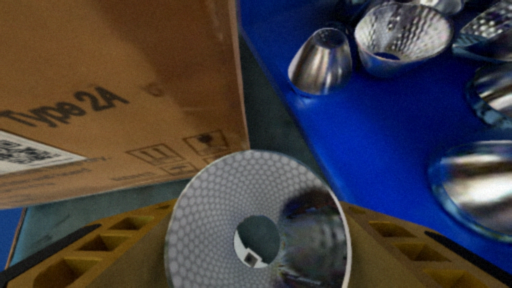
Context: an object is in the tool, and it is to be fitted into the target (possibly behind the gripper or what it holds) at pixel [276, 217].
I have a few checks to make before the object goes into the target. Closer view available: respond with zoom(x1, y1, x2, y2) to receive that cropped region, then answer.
zoom(140, 38, 390, 288)
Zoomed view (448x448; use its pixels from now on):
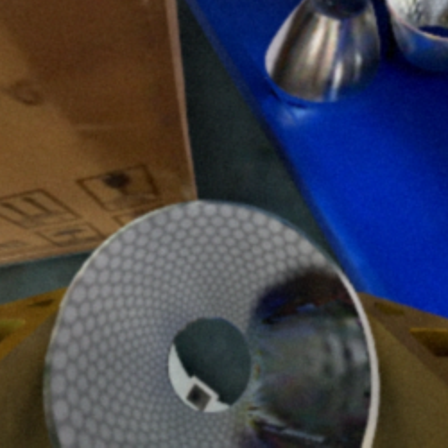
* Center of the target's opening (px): [244, 321]
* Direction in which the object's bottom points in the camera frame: [0.00, 0.58, 0.82]
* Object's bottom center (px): [209, 361]
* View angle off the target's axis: 4°
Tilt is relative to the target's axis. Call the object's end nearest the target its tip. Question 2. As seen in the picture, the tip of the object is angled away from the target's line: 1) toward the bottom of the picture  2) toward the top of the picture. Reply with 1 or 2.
1
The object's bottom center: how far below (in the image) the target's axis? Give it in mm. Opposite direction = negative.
15.2
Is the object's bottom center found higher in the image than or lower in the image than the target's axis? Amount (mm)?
Lower, 15.2 mm
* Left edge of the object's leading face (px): [162, 361]
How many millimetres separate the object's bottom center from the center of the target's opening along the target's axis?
Hard to tell from nearly end-on: roughly 30 to 48 mm. A side view would help.
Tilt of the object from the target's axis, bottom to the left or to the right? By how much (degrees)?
Left, 4°
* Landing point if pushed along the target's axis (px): [214, 357]
